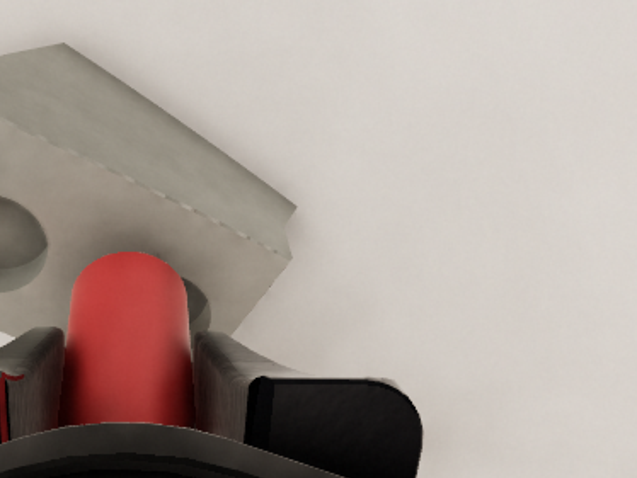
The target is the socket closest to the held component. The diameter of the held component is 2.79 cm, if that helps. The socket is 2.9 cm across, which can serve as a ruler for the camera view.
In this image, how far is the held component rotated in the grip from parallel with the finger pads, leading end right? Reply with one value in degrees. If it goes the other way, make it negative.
0.2
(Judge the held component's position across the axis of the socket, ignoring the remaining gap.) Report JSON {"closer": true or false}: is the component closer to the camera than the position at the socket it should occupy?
{"closer": true}
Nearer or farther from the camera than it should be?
nearer
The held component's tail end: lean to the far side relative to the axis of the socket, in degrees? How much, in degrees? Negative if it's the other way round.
-0.1
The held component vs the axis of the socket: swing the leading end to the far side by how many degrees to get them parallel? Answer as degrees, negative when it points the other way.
-0.1
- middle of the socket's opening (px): (155, 317)
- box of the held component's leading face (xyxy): [71, 250, 186, 342]
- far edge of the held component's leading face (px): (128, 342)
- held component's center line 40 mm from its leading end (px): (127, 416)
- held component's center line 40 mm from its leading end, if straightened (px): (124, 416)
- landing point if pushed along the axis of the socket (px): (129, 279)
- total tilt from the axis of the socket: 0.8°
